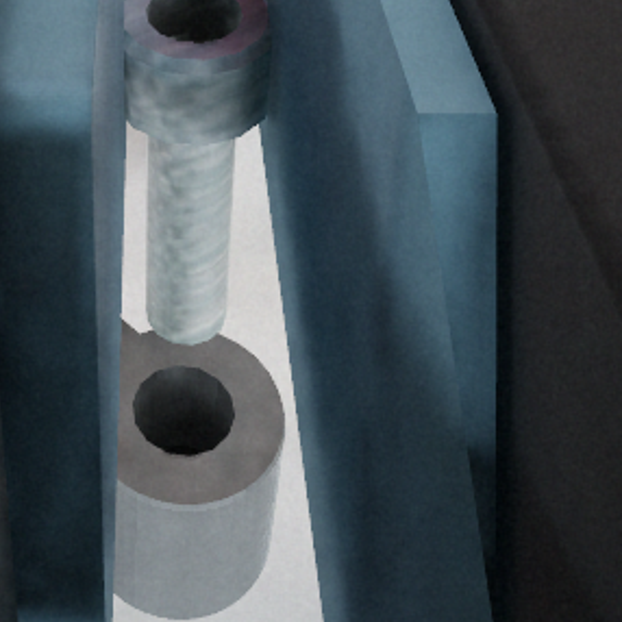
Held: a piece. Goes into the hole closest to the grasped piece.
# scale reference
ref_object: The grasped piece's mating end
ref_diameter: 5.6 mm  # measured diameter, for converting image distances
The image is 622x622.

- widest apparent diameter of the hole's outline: 102 px
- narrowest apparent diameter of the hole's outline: 88 px
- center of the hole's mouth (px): (183, 409)
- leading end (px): (185, 315)
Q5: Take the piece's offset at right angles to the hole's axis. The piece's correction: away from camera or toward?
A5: Away from the camera.
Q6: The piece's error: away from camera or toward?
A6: Toward the camera.
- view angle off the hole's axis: 35 deg
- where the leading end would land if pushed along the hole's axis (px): (177, 465)
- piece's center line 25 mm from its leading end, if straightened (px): (202, 27)
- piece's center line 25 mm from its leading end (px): (193, 26)
